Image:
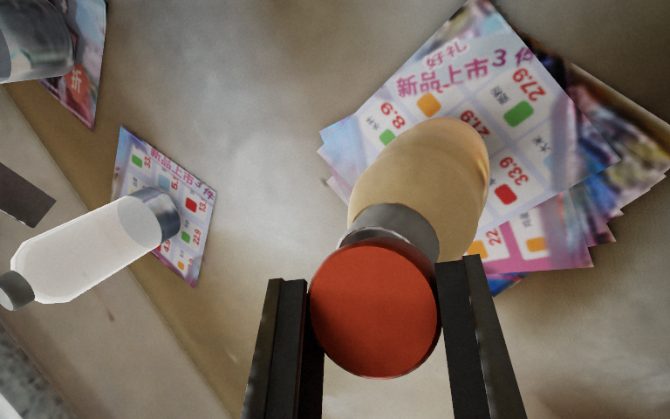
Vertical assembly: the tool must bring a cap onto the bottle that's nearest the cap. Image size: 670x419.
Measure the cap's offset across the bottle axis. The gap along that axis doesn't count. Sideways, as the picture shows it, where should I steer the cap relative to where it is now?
Further left

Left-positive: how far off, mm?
-5 mm

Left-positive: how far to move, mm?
5 mm

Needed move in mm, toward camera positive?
1 mm

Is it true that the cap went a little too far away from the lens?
Yes

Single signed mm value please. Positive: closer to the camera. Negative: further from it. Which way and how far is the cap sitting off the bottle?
-1

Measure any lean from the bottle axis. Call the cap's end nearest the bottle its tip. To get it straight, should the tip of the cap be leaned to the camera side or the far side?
Lean it 26.2° to the camera side.

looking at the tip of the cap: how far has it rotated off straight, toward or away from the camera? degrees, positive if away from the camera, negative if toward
+26.2°

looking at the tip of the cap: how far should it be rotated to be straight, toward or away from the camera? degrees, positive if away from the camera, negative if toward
-26.2°
